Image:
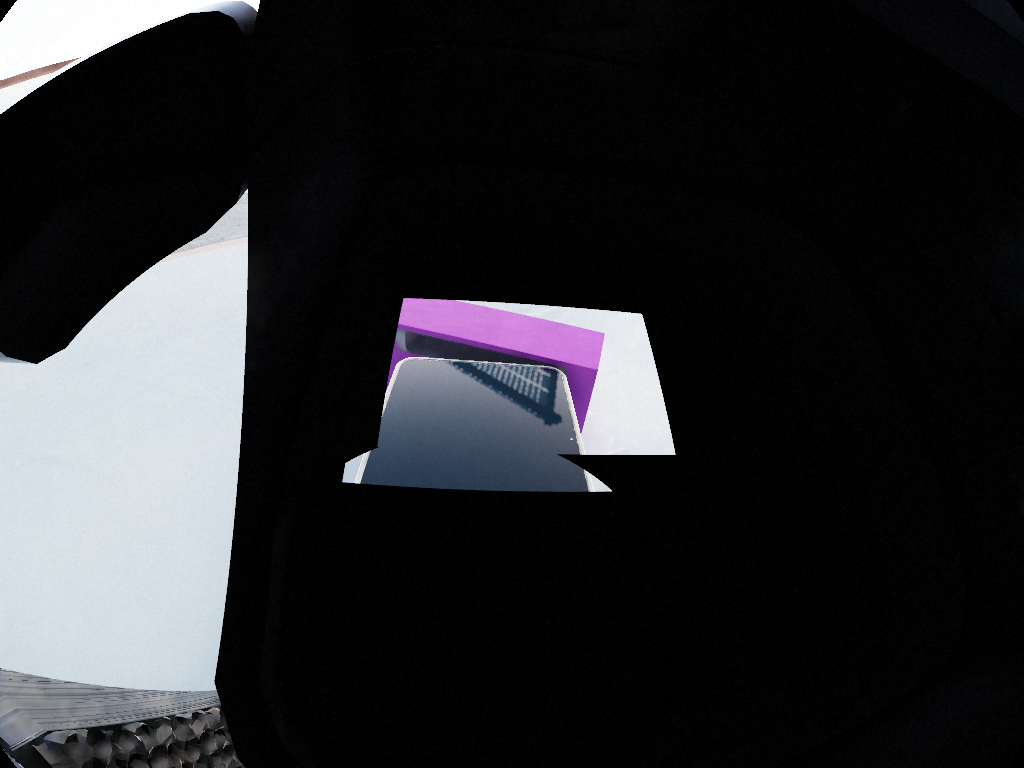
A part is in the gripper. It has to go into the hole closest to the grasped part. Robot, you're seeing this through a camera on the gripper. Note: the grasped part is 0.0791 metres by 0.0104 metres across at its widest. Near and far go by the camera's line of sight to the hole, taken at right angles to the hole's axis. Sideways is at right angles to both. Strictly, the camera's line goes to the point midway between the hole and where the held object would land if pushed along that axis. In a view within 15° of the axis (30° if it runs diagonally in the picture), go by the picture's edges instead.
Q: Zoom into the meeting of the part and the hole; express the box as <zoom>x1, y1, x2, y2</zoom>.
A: <zoom>230, 200, 610, 580</zoom>
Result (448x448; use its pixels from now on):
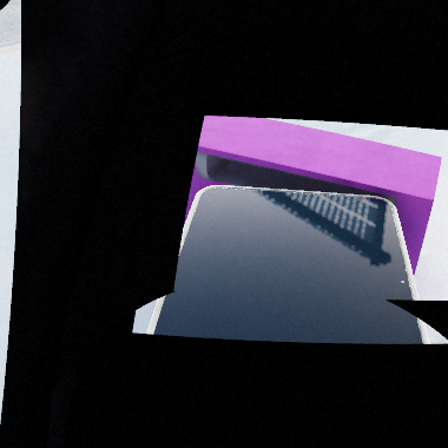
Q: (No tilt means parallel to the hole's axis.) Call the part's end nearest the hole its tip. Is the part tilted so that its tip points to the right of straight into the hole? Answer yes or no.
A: no
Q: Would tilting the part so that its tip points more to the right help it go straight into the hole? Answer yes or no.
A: yes
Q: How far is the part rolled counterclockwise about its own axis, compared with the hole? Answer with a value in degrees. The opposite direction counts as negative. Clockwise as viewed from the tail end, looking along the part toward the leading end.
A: +1
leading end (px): (296, 199)
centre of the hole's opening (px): (290, 186)
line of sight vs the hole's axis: 33°
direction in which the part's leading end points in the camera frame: [-0.03, -0.54, 0.84]
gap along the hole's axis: 9.9 mm
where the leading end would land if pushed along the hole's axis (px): (303, 188)
